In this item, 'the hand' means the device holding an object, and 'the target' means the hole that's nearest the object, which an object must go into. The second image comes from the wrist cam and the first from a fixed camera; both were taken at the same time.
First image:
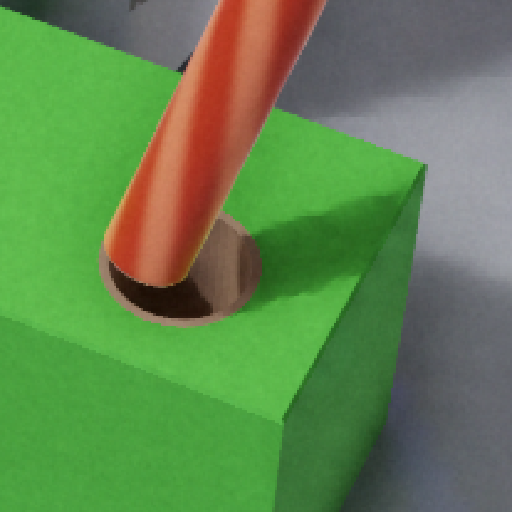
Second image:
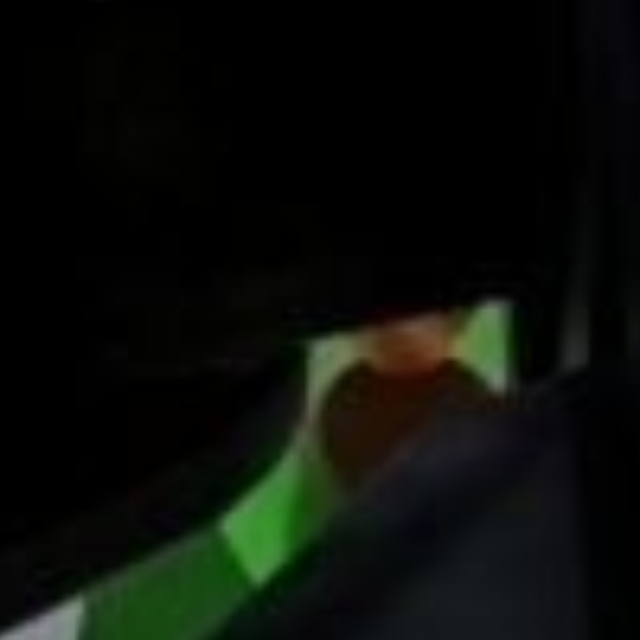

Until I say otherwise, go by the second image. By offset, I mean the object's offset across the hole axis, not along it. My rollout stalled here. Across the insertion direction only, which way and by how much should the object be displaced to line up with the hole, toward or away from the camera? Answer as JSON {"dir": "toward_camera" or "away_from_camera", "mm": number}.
{"dir": "toward_camera", "mm": 5.1}
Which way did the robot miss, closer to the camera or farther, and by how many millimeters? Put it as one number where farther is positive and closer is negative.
+5.1 mm
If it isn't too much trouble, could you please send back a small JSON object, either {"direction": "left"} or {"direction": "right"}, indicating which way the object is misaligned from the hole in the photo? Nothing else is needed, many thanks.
{"direction": "left"}
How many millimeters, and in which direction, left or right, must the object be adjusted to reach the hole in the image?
3.0 mm, right
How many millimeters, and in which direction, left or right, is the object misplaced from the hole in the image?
3.0 mm, left
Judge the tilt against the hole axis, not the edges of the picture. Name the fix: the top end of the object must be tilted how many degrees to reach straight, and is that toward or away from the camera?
22 degrees away from the camera
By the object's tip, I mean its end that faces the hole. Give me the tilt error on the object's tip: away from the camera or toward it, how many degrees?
Away from the camera, 22°
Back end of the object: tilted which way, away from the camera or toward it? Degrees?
Toward the camera, 22°
